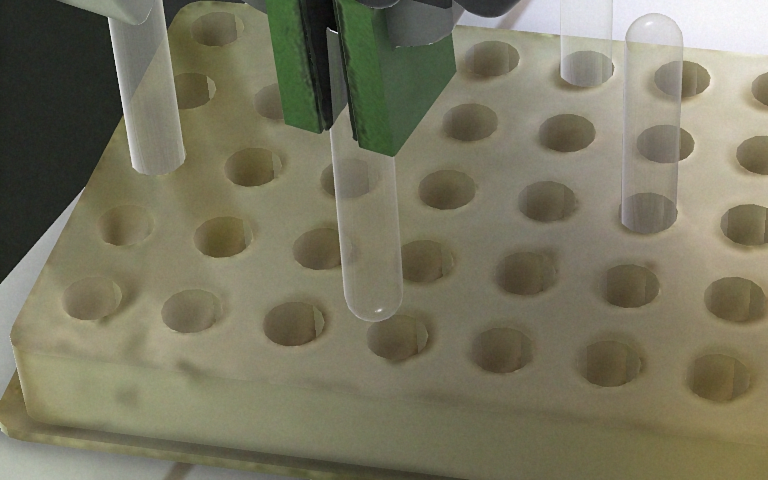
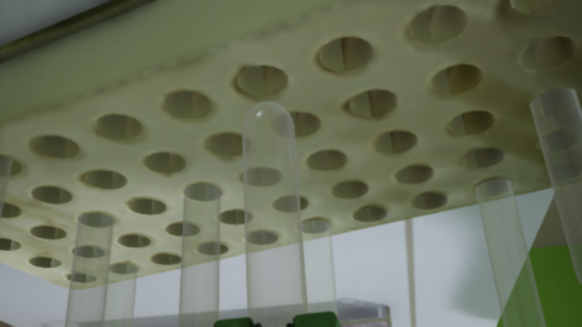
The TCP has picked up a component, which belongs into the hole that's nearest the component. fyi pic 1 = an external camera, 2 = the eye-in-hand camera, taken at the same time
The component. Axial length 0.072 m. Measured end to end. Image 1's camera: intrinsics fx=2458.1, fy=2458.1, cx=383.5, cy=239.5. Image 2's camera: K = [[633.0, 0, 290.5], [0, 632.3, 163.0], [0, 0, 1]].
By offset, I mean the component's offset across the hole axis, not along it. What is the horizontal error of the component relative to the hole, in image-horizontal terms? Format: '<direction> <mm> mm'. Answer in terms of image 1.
left 3.8 mm

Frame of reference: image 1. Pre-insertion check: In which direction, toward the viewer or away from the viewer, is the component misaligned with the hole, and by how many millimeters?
Toward the viewer, 3.2 mm

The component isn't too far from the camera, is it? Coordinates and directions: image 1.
No, it isn't.

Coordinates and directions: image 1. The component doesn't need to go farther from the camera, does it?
Yes, it does.

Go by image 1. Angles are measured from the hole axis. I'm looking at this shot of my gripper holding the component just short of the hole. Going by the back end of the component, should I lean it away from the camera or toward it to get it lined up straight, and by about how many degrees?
Toward the camera, 2°
